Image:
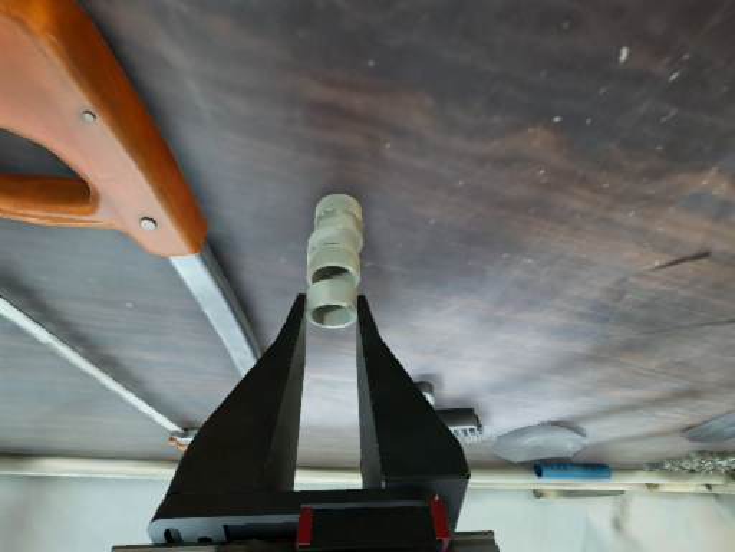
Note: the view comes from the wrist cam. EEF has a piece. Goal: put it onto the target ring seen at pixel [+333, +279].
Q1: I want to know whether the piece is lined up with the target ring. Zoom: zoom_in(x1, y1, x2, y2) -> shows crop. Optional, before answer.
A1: zoom_in(250, 220, 400, 370)
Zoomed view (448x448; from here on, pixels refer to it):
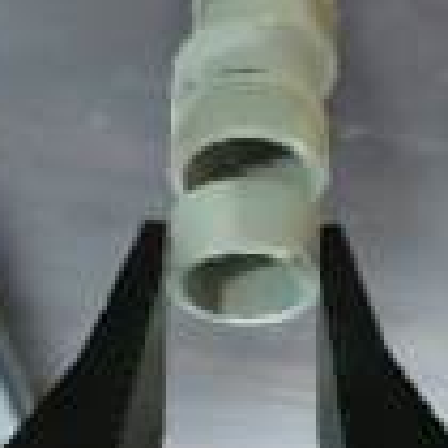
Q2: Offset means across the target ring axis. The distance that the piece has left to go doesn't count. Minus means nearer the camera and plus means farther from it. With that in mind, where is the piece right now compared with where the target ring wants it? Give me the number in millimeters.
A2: +7.6 mm
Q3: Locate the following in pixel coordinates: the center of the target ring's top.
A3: (248, 179)
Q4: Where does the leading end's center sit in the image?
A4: (247, 221)
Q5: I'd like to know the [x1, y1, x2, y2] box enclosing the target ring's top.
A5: [169, 127, 326, 225]
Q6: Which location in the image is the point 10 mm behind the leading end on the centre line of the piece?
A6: (245, 285)
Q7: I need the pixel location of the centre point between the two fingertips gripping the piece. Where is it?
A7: (246, 302)
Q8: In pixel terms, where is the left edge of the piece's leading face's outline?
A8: (169, 220)
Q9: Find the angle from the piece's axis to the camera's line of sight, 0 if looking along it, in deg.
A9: 57 degrees
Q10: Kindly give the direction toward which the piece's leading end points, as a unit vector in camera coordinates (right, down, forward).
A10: [-0.03, -0.81, 0.58]
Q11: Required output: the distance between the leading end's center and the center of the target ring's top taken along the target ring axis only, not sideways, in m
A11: 0.0013 m
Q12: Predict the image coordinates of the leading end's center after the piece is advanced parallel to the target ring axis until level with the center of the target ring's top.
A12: (247, 213)
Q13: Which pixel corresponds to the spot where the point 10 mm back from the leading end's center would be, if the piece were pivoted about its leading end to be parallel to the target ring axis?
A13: (245, 282)
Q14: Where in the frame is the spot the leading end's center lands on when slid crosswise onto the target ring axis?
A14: (248, 187)
